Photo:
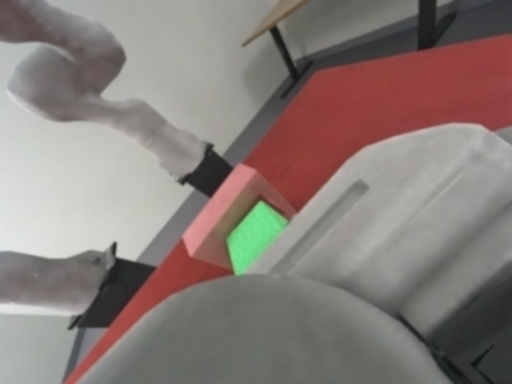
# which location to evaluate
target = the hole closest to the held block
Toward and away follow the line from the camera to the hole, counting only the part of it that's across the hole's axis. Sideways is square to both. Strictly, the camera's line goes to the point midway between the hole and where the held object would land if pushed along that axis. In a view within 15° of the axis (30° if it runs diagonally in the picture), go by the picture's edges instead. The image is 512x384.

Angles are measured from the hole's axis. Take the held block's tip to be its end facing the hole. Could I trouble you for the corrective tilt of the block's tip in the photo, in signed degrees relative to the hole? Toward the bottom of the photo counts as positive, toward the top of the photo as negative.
+12°
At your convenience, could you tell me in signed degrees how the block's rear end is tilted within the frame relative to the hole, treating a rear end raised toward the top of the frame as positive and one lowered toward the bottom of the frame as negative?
-12°
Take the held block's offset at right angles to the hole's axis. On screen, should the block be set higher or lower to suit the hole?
higher
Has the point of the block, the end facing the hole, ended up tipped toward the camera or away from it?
Away from it
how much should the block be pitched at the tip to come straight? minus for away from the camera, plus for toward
+9°
